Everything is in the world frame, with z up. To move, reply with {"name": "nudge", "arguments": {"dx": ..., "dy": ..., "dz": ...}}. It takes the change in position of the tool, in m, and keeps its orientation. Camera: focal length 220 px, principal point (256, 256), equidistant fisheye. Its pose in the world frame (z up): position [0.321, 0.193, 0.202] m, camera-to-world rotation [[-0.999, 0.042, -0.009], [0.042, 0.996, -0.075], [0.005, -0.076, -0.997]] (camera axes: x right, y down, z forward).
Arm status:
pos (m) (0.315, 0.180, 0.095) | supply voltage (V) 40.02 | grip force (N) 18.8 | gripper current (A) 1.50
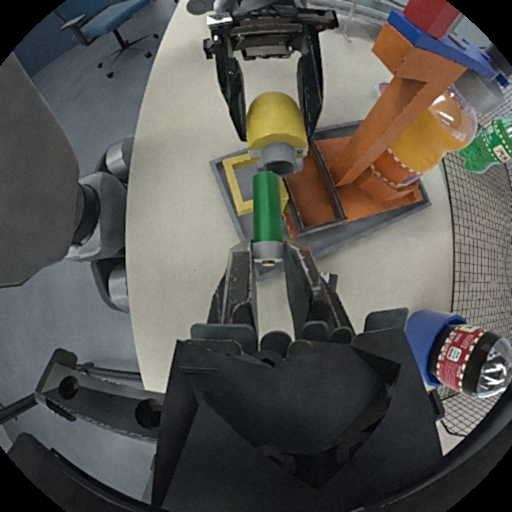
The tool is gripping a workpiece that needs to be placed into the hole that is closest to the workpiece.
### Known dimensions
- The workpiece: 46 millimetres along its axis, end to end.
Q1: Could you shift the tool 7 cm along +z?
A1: {"name": "nudge", "arguments": {"dx": 0.000, "dy": 0.000, "dz": 0.070}}
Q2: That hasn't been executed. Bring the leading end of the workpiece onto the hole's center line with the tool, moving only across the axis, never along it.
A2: {"name": "nudge", "arguments": {"dx": -0.008, "dy": 0.000, "dz": -0.002}}
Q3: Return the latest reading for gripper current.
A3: 1.50 A
